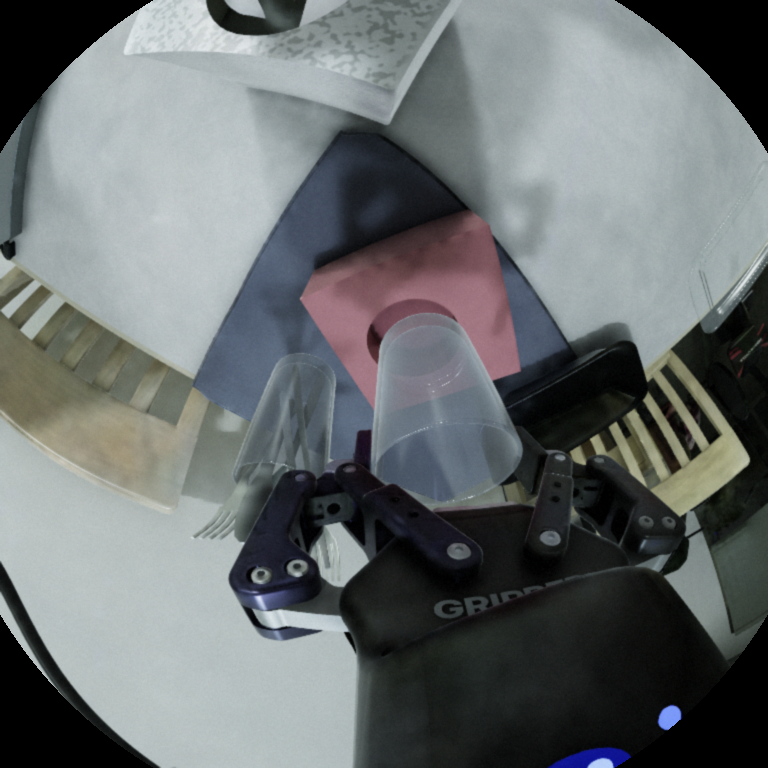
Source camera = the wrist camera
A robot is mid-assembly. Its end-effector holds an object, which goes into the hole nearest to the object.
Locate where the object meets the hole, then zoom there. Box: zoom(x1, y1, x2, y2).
zoom(300, 230, 550, 480)
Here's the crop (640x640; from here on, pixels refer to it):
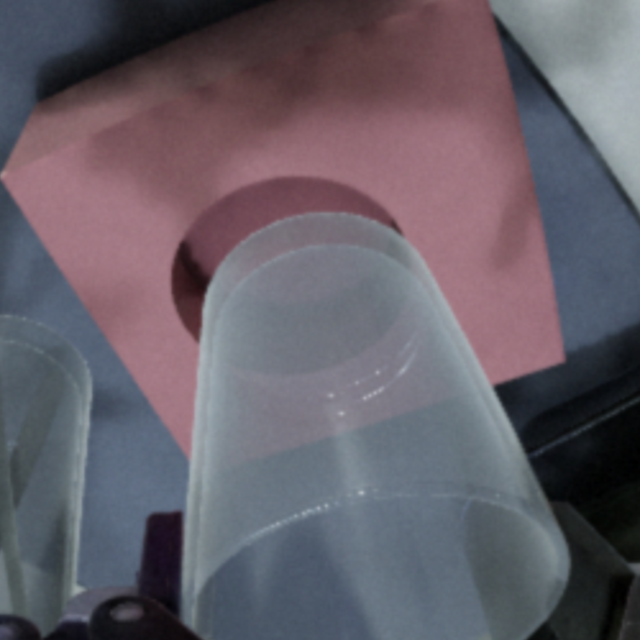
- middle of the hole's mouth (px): (292, 284)
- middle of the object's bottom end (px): (319, 310)
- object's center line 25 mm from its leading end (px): (331, 368)
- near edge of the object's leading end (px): (303, 211)
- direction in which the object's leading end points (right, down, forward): [-0.02, -0.67, 0.74]
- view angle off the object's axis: 37°
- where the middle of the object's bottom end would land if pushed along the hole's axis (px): (315, 292)
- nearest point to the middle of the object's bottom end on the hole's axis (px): (295, 302)

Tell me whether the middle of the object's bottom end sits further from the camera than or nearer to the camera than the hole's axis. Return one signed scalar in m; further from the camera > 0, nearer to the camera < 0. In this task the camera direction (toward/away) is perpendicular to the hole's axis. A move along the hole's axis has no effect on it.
+0.0041

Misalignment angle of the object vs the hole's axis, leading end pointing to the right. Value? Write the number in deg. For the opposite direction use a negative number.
-1

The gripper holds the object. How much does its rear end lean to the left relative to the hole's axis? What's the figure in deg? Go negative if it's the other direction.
-1

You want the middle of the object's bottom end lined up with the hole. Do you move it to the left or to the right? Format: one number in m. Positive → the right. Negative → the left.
-0.0062

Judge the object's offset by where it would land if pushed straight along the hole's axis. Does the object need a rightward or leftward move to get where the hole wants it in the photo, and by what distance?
Leftward, 6.2 mm
